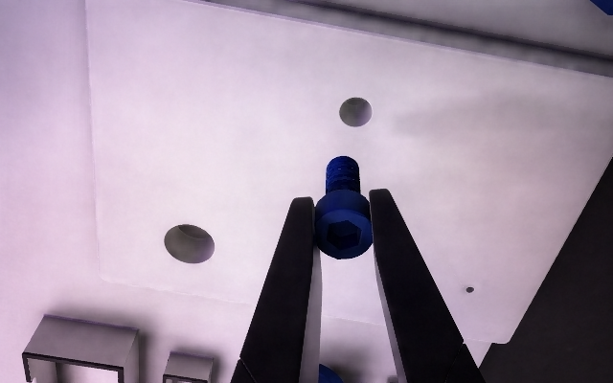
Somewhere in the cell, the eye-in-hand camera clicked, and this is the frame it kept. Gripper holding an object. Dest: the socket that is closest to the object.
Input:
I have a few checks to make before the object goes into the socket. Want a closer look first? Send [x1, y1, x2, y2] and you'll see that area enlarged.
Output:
[210, 70, 430, 290]
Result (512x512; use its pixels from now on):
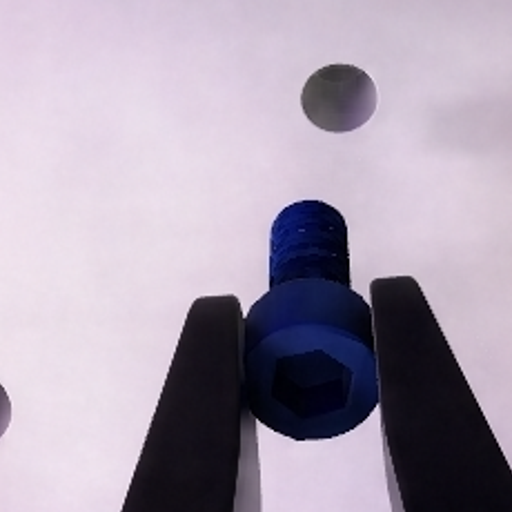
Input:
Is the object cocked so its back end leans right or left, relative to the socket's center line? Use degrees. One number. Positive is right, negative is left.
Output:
+1
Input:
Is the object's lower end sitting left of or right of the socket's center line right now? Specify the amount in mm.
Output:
3.7 mm left
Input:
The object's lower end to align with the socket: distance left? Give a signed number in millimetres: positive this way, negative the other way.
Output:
-3.7
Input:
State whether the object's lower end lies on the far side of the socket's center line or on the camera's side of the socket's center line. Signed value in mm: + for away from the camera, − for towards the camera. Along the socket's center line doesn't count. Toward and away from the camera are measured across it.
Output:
+2.5
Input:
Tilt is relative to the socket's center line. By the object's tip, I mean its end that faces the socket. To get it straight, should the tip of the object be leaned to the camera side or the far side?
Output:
Lean it 4° to the camera side.
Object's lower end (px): [308, 231]
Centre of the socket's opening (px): [339, 99]
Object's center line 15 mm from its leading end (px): [310, 305]
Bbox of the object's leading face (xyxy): [270, 197, 347, 264]
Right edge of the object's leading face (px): [347, 230]
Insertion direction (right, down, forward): [0.05, -0.57, 0.82]
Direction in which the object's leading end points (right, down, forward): [0.05, -0.51, 0.86]
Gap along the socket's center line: 25.8 mm
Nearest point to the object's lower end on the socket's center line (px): [343, 210]
